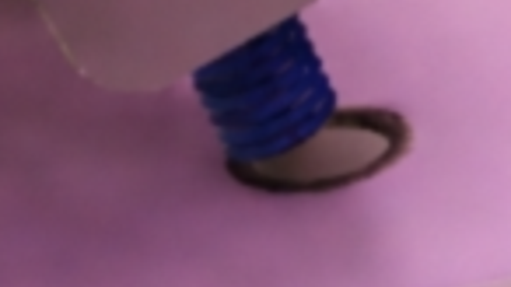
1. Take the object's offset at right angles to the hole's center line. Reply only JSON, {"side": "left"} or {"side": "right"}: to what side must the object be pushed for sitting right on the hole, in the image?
{"side": "right"}

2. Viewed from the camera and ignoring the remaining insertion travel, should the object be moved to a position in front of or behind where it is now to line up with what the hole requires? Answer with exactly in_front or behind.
behind

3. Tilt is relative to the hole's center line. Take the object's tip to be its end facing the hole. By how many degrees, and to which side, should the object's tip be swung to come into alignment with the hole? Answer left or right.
13.3 degrees, left

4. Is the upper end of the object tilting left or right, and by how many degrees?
Left, 13.3 degrees

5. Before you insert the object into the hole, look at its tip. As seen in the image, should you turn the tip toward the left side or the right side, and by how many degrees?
The left side, 13.3 degrees
